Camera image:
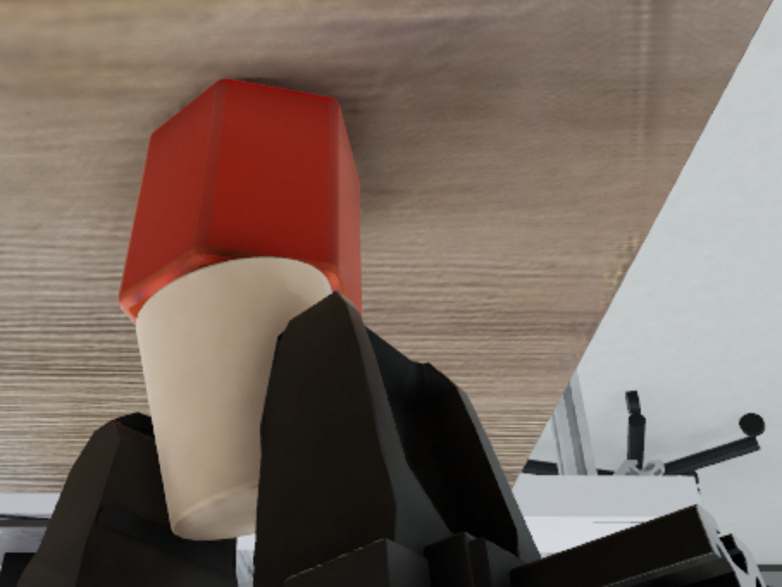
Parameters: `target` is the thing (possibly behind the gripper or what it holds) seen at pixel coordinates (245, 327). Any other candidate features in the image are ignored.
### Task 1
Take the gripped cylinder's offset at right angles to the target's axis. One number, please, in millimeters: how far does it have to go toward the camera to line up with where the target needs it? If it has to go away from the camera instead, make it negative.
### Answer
-15.4 mm
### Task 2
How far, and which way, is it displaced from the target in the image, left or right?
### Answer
1.9 mm left
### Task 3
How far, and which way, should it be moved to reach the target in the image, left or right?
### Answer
1.9 mm right
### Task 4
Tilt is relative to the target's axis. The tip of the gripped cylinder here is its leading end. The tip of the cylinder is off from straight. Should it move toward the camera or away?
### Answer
away
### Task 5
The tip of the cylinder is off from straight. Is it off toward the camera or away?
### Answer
toward
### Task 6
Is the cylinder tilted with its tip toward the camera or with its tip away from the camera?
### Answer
It's tilted 4° with its tip toward the camera.
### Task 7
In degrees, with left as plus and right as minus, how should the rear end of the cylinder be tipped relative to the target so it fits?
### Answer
+16°
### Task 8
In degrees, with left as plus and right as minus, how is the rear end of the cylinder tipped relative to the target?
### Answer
-16°
